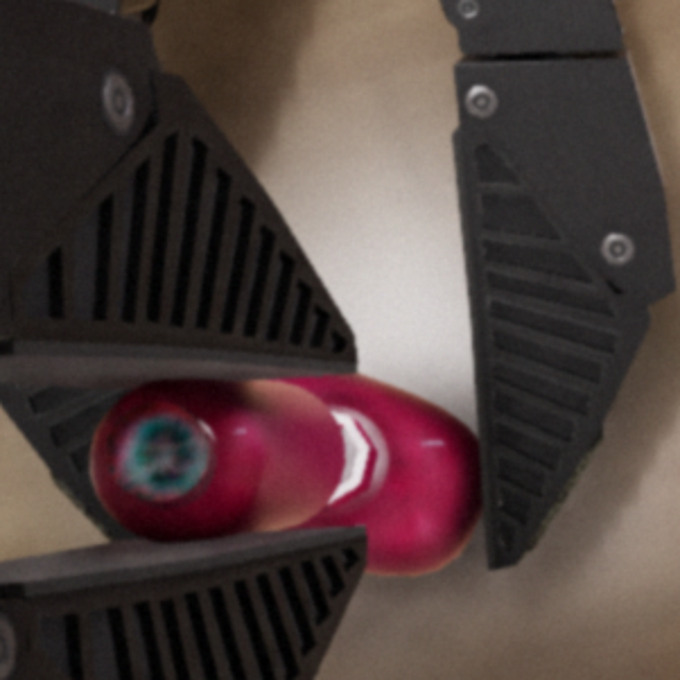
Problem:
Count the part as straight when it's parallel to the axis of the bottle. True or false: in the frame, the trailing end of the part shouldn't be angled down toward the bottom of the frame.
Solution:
True
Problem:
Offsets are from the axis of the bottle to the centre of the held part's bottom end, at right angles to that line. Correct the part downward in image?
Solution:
No
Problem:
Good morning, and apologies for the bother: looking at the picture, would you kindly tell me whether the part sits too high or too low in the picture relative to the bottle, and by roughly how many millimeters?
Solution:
Too low, by 2.3 mm
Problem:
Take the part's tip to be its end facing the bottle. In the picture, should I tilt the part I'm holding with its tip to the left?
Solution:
Yes
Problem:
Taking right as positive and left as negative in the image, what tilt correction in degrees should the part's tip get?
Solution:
-5°
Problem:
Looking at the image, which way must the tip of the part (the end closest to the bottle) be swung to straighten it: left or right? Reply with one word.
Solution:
left
